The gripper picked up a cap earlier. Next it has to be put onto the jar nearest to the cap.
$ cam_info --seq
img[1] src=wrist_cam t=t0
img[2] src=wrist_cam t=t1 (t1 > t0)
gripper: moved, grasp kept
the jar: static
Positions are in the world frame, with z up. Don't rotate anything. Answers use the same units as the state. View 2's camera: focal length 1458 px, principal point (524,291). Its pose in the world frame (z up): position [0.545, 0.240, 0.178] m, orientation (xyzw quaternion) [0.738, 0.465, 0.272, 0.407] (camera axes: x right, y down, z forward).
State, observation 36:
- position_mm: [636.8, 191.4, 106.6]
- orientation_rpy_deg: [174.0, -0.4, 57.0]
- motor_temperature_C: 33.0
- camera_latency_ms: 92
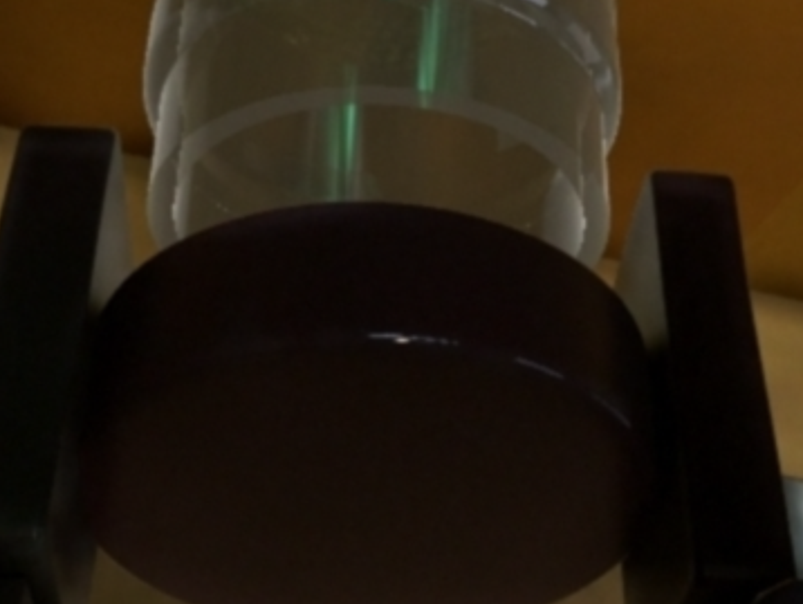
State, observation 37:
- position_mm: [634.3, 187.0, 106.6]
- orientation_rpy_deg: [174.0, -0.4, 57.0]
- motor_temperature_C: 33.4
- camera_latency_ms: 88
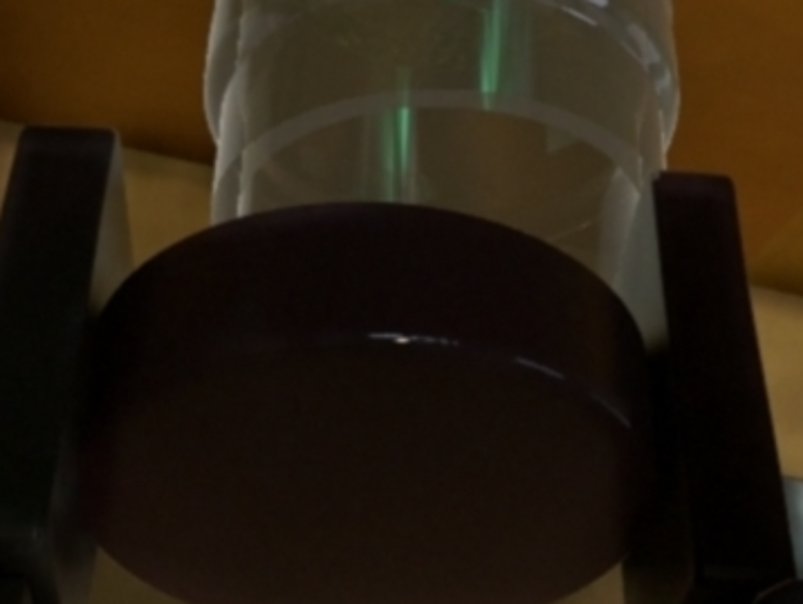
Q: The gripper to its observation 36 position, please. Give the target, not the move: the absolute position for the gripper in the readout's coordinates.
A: [636.8, 191.4, 106.6]
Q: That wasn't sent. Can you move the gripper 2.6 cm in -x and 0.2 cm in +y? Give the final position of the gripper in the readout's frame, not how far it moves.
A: [608.3, 189.0, 106.6]
